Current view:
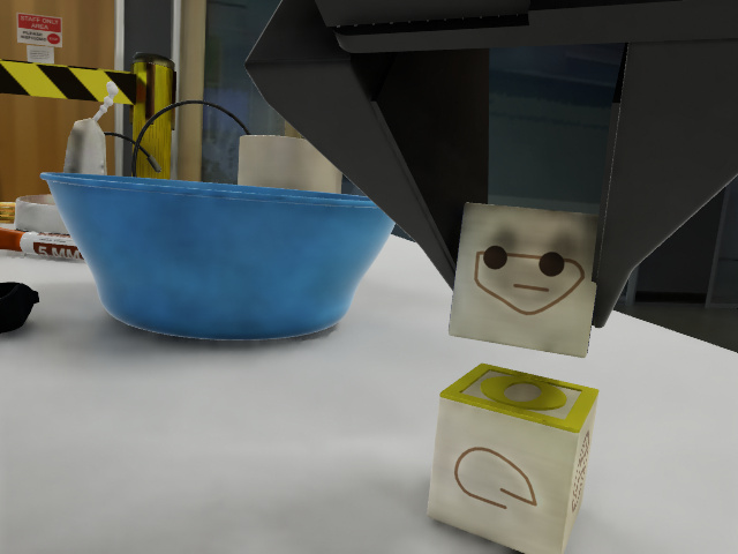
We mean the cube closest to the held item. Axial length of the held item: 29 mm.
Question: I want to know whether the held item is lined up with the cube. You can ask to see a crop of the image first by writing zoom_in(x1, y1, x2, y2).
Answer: zoom_in(340, 100, 710, 470)
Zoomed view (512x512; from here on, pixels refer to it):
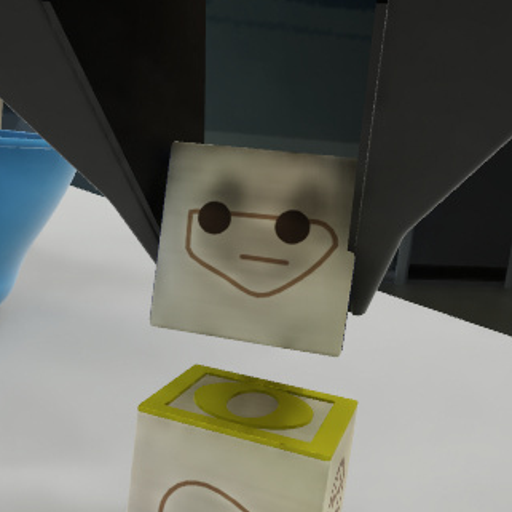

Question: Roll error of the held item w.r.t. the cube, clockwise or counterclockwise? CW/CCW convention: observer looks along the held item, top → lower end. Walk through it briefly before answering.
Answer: Across its lower end, its midline runs from [163, 313] to [338, 342]
Matched to the cube, that would run from [167, 312] to [337, 344]
So it's rolled about 10° counterclockwise
So: Counterclockwise

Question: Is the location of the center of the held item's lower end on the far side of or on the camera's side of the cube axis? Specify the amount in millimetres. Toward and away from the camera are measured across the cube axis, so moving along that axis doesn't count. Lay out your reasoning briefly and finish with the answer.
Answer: Lower end at [248, 327], cube at [252, 402]
Gap along the axis ≈ 10.9 mm
Pushed straight on, it lands at [240, 388]
Its miss has a component of 11.6 px away from the camera
Scale that way ≈ 1.84 px/mm
Offset = 11.6 / 1.84 = 6.3 mm
So: Far side, 6.3 mm

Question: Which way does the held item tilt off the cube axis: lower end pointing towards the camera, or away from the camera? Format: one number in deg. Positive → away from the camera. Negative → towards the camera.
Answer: -4

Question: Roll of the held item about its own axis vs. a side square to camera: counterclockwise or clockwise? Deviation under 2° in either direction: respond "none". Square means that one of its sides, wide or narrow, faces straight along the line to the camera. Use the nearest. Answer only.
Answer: Clockwise
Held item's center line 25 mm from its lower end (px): [268, 180]
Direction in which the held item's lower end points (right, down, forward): [-0.11, 0.99, 0.09]
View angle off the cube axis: 72°
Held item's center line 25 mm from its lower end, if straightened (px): [266, 180]
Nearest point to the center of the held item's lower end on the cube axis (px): [261, 338]
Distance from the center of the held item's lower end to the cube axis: 6.7 mm
